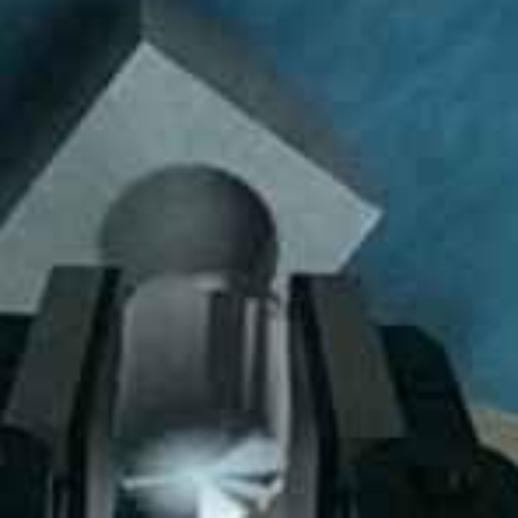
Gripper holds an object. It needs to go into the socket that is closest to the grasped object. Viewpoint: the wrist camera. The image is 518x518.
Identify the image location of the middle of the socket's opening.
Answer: (187, 251)
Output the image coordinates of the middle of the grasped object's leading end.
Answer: (205, 330)
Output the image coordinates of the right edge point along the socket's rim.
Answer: (278, 240)
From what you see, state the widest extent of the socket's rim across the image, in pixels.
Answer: 183 px
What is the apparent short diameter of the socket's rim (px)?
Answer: 172 px
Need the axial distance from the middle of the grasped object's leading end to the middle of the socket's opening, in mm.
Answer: 36 mm
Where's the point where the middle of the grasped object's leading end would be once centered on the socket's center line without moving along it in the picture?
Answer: (200, 375)
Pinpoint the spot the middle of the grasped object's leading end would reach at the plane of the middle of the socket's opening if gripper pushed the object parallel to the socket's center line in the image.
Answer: (192, 214)
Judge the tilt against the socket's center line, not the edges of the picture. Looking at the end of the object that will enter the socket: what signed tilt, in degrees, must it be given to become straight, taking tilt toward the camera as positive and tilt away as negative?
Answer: -22°
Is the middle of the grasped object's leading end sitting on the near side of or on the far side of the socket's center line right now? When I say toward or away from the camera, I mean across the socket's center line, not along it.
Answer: Near side
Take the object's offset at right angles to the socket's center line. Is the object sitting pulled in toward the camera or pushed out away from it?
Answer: Pulled in toward the camera, 5 mm.
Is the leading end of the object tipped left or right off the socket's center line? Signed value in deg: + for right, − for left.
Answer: 6
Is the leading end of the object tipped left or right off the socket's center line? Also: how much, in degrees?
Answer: Right, 6°
